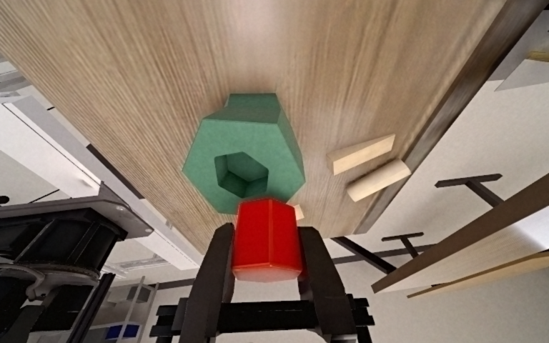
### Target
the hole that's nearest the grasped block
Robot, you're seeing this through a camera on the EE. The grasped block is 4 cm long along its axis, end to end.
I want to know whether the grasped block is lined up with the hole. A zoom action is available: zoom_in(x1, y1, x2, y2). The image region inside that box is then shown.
zoom_in(190, 130, 400, 340)
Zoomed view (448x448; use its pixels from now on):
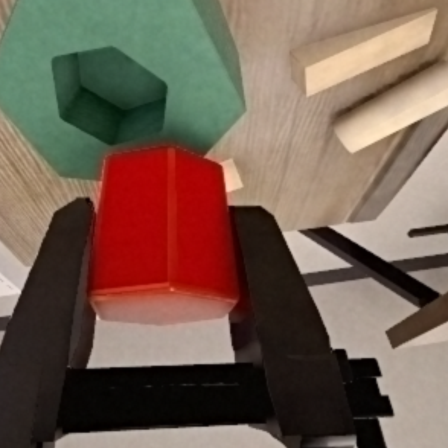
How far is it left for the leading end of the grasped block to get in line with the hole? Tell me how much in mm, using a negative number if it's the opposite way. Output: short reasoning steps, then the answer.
Leading end at (165, 175), hole at (111, 100)
Gap along the axis ≈ 12.8 mm
Pushed straight in, it lands at (169, 151)
Its miss has a component of 70.4 px right
Scale that way ≈ 2.77 px/mm
Offset = 70.4 / 2.77 = 25.4 mm
So: 25.4
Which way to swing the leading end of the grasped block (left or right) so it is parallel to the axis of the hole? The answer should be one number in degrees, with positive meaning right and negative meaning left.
11
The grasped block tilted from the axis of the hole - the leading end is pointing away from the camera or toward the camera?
toward
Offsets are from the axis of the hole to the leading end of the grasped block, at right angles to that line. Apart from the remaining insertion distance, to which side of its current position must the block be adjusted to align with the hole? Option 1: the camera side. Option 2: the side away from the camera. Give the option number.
1
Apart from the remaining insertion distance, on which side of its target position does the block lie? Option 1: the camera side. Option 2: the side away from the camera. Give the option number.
2
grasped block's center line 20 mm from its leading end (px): (165, 234)
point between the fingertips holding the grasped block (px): (163, 214)
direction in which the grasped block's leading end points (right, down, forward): [-0.03, -0.73, 0.69]
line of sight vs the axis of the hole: 36°
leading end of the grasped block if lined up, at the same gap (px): (100, 121)
